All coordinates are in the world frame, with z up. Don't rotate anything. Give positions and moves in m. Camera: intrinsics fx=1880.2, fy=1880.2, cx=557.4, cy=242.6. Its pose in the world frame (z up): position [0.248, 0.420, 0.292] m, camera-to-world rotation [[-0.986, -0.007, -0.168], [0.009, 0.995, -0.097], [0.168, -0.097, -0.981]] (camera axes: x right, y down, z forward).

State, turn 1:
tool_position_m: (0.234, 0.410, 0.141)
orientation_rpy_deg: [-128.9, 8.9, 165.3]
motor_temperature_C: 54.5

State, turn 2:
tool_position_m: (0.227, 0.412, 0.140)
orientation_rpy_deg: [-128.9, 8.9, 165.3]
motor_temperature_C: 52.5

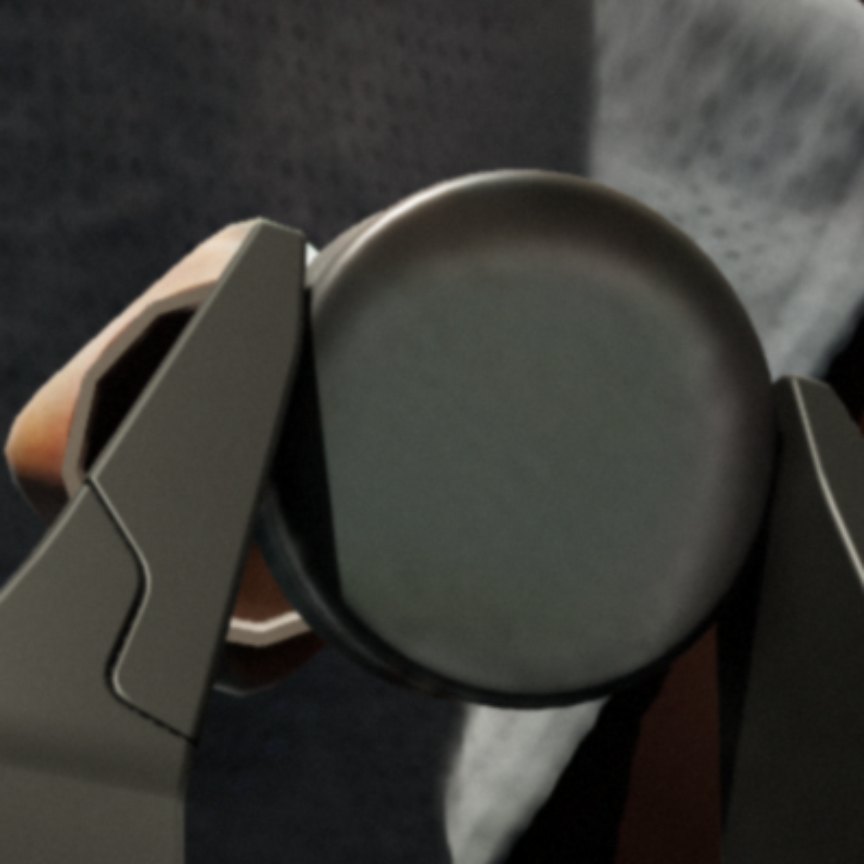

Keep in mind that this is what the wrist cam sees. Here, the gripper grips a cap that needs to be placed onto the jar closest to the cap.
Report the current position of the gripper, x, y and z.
(0.227, 0.412, 0.140)
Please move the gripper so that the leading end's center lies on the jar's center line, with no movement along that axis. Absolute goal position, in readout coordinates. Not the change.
(0.246, 0.414, 0.140)
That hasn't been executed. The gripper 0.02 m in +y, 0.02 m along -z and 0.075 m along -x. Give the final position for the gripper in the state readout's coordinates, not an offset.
(0.152, 0.432, 0.120)
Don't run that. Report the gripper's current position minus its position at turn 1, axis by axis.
(-0.007, 0.002, -0.001)
